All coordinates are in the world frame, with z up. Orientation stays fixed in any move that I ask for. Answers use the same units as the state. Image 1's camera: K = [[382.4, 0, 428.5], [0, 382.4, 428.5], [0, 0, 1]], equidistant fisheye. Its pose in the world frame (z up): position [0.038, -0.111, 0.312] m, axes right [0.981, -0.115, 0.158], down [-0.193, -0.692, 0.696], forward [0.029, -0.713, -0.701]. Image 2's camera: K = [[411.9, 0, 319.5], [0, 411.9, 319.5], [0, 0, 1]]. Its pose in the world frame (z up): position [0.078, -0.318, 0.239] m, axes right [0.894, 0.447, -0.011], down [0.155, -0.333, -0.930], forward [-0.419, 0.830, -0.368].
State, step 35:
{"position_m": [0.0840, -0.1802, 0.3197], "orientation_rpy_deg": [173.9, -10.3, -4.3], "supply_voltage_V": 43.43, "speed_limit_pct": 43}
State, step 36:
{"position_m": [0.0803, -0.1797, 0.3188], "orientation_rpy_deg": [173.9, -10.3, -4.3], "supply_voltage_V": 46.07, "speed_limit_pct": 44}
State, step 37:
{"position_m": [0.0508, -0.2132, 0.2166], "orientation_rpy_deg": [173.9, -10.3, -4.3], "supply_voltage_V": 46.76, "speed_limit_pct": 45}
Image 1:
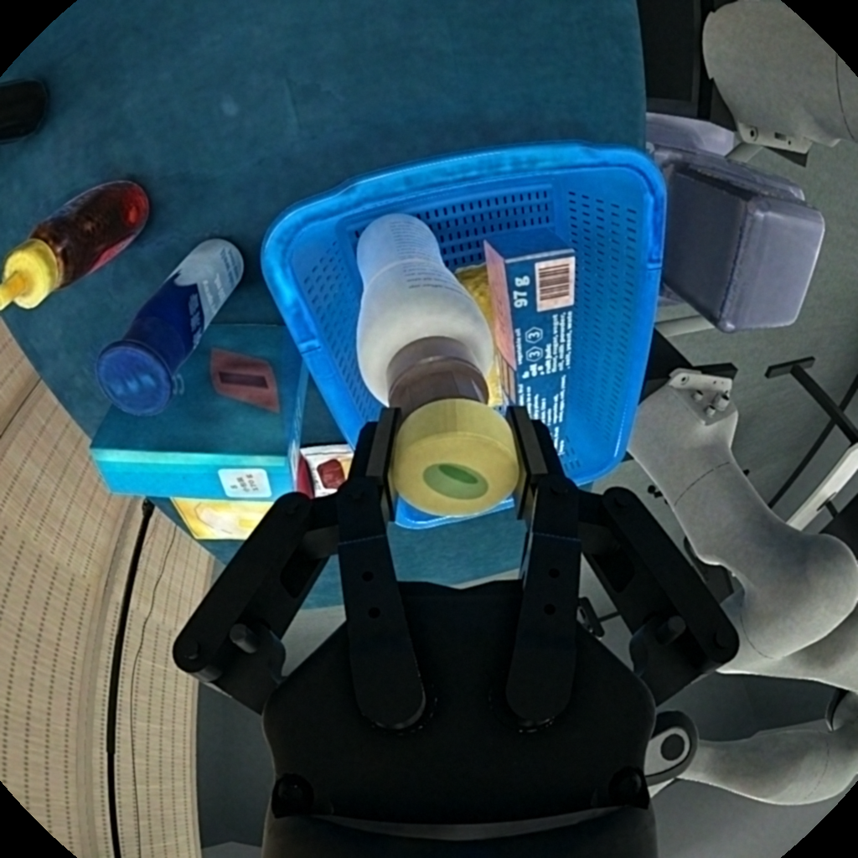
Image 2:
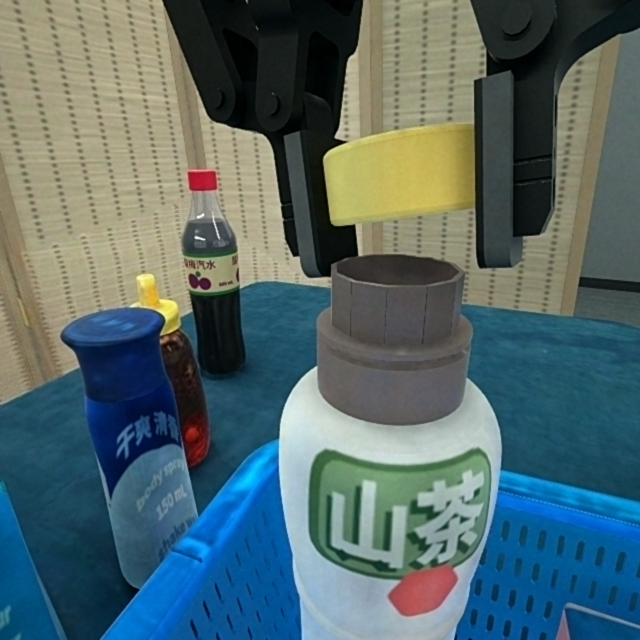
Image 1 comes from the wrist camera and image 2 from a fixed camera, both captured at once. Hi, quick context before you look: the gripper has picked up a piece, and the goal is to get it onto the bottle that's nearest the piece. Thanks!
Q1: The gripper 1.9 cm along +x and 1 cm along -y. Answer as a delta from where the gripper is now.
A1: [0.0190, -0.0100, 0.0000]
